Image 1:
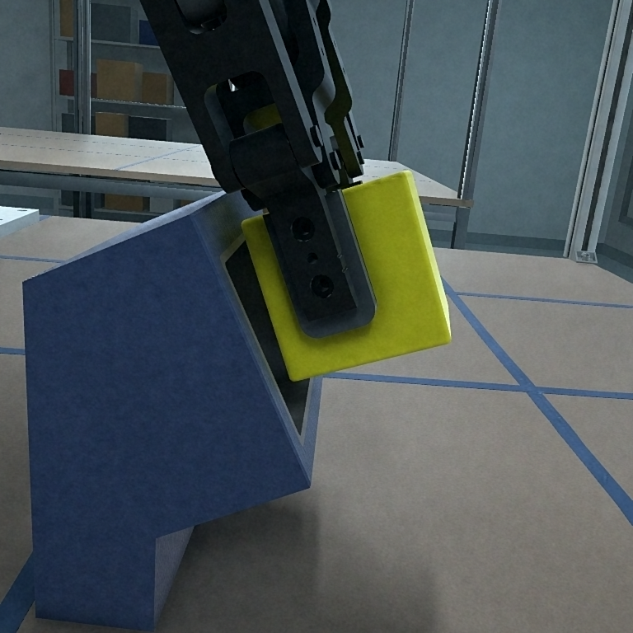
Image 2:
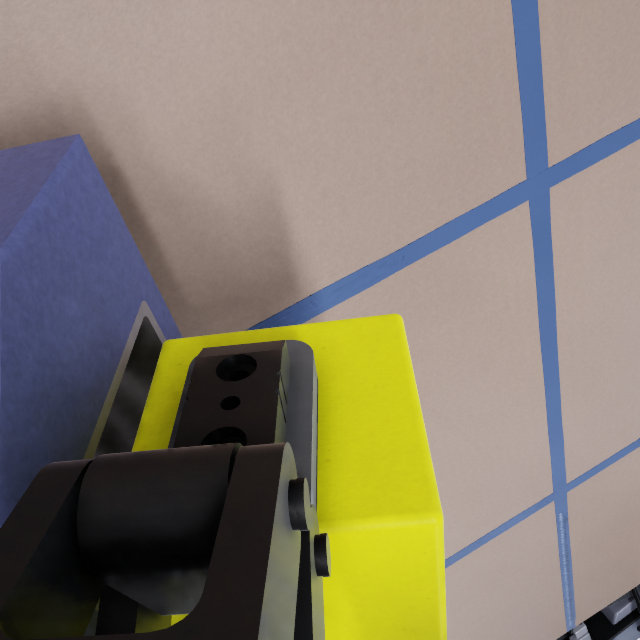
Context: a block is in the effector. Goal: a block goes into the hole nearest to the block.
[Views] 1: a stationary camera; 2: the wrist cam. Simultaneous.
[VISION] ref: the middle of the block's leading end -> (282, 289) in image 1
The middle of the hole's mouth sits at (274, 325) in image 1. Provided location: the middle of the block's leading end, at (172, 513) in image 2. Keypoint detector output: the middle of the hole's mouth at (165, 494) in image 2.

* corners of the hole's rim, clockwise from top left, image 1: (252, 231), (311, 371), (300, 437), (224, 263)
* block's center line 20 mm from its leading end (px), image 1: (340, 273)
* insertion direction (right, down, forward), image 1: [-0.93, 0.34, 0.15]
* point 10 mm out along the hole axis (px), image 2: (209, 489)
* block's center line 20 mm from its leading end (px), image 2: (273, 503)
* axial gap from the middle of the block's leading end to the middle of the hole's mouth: 6.1 mm
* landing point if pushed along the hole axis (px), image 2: (144, 516)
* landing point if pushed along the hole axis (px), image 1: (265, 295)
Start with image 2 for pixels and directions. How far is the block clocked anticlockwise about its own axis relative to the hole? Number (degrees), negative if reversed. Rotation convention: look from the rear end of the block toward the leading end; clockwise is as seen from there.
-5.5
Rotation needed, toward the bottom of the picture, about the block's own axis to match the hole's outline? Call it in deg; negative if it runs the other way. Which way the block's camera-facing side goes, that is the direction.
5.5
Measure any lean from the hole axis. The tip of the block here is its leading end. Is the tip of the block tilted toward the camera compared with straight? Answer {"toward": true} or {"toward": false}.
{"toward": true}
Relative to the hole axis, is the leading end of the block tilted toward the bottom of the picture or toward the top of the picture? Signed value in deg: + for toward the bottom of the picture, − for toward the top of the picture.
0.1
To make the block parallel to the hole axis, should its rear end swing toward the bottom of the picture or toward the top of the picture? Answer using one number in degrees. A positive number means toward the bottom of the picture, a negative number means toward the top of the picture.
0.1
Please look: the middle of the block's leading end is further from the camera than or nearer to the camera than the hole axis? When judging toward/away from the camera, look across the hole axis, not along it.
nearer
